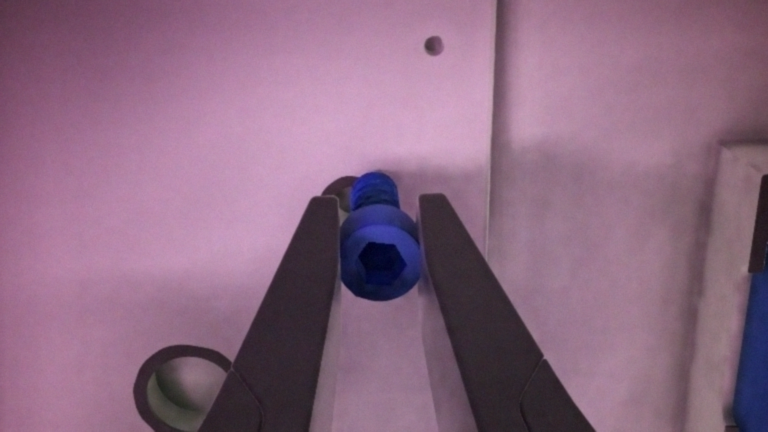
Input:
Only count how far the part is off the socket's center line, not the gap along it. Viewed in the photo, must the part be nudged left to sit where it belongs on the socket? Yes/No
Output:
Yes
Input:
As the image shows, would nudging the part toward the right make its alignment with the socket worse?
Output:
Yes
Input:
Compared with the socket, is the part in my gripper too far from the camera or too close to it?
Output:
It's too close to the camera.
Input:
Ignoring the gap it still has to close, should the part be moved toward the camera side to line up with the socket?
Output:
No
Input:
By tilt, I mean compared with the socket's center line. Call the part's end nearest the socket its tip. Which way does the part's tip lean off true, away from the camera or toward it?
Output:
Toward
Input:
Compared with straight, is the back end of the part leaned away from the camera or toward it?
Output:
Away from the camera
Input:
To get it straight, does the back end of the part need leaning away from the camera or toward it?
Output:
Toward the camera
